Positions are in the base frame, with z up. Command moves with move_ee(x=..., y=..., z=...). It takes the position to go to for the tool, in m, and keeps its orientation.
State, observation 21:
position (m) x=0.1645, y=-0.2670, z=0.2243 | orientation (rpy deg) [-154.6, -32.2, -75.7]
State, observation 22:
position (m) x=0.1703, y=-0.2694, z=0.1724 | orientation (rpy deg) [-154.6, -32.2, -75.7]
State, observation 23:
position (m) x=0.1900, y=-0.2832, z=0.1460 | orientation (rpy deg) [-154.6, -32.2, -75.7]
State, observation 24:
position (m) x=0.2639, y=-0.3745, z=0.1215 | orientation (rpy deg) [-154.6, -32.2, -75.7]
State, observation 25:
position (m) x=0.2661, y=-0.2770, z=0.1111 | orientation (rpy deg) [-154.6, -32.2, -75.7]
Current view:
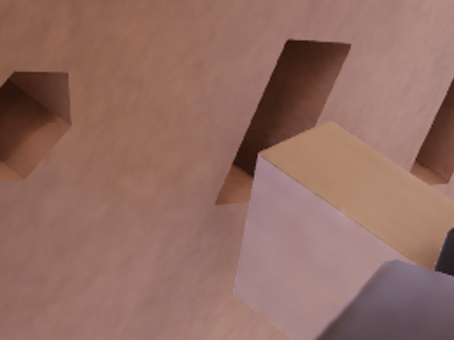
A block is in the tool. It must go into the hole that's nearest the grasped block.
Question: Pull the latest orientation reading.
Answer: [-154.6, -32.2, -75.7]

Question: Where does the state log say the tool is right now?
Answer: x=0.2661, y=-0.2770, z=0.1111
